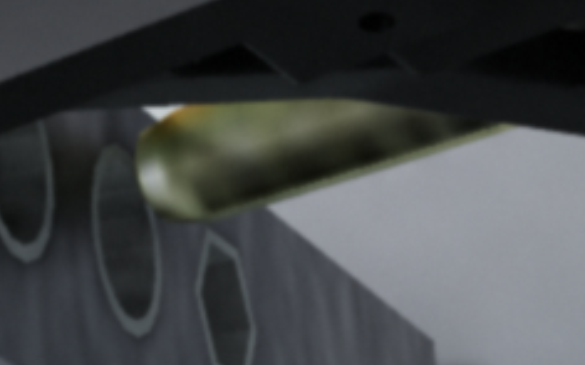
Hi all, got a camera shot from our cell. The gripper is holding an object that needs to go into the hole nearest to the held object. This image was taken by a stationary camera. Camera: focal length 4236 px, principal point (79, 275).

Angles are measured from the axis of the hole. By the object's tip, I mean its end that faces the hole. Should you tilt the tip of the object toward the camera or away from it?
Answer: toward
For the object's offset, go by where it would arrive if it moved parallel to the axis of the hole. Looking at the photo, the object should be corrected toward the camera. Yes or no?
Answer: Yes
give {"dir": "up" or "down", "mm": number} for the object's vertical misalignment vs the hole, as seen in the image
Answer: {"dir": "up", "mm": 5}
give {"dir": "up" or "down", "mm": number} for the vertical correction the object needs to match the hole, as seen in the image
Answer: {"dir": "down", "mm": 5}
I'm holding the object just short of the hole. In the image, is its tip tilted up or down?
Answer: Down
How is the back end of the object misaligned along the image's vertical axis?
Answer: Tilted up
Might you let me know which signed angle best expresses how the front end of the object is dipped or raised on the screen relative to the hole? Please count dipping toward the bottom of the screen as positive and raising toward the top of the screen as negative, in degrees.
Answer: +7°
